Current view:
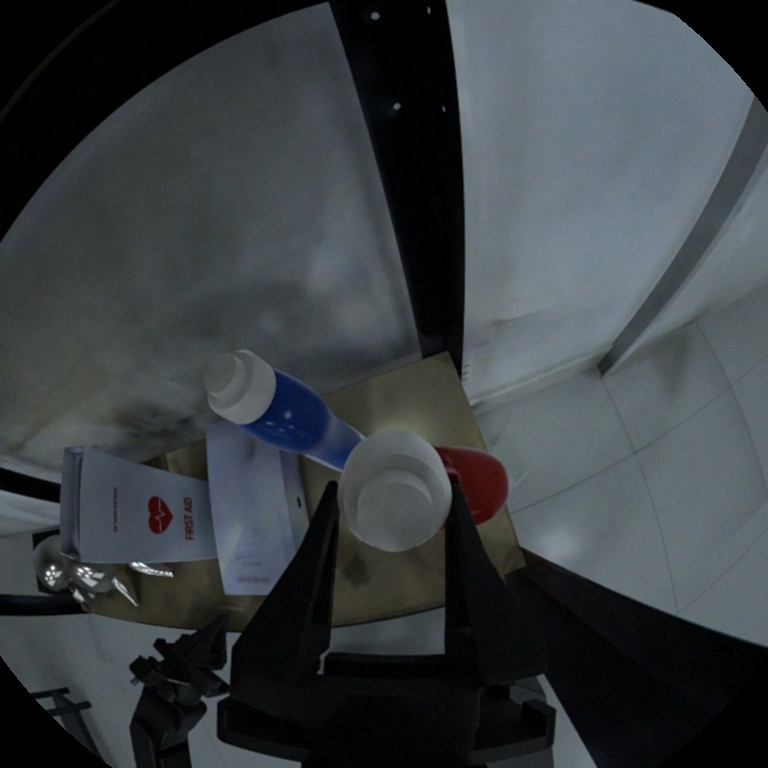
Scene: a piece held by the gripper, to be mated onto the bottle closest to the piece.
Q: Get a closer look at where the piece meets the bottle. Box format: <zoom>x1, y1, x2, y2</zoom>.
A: <zoom>300, 390, 500, 590</zoom>
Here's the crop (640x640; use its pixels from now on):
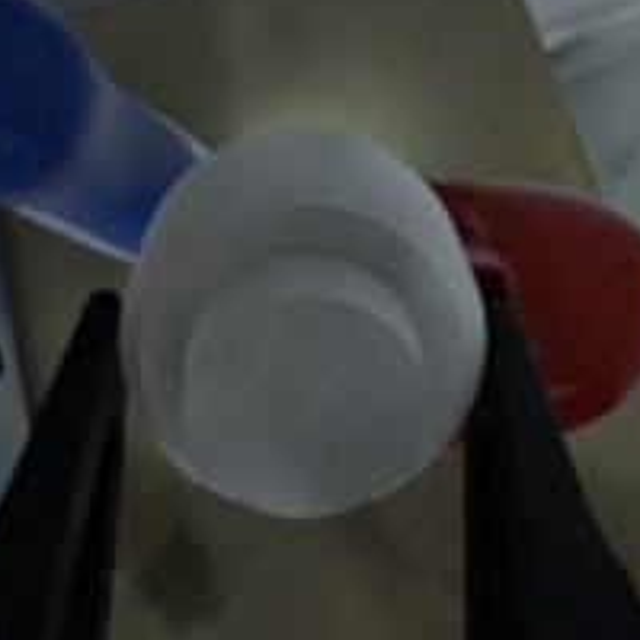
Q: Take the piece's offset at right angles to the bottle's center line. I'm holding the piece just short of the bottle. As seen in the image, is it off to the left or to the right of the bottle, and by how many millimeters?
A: To the left, 11 mm
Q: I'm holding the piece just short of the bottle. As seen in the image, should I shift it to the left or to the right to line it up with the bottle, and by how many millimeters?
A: To the right, 11 mm
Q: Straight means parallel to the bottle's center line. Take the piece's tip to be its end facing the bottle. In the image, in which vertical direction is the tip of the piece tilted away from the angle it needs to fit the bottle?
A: Up
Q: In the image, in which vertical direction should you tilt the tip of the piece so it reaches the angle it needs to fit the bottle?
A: Down
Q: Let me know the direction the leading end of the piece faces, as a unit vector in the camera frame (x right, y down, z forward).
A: [0.02, -0.08, 1.00]
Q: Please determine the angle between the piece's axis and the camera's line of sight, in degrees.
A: 22
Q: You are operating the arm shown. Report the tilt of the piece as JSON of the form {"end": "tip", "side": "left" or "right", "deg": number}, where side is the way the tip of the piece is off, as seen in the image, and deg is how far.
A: {"end": "tip", "side": "left", "deg": 9}
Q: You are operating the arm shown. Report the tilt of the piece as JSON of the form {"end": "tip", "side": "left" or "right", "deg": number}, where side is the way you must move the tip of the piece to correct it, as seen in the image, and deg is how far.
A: {"end": "tip", "side": "right", "deg": 9}
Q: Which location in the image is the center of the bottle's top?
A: [388, 304]
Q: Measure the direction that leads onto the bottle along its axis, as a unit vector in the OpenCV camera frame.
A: [0.20, 0.37, 0.91]
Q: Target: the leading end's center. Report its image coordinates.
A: [300, 296]
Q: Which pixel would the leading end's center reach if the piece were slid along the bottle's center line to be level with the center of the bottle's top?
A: [318, 304]
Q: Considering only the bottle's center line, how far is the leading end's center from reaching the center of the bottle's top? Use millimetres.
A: Can't tell exactly when looking along the axis: probably 4 to 21 mm. A side view would help.
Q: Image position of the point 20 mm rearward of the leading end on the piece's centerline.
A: [301, 359]
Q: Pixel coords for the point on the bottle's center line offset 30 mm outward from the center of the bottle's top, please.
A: [367, 287]
